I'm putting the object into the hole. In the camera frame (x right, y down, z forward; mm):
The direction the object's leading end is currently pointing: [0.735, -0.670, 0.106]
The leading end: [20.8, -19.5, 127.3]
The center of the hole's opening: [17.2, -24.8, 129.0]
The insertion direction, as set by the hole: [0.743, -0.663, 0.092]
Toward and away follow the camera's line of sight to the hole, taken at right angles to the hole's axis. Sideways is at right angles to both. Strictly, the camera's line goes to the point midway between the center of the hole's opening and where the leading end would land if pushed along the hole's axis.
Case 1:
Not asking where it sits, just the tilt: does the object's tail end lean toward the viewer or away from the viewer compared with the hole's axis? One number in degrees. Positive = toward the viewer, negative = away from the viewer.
1

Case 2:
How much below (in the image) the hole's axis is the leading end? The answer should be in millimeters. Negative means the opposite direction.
6.3

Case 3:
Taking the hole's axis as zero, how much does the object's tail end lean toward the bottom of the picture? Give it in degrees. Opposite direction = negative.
1

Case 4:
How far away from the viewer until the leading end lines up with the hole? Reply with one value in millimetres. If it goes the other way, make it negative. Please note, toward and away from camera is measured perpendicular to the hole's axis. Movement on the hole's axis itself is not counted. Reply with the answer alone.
1.8
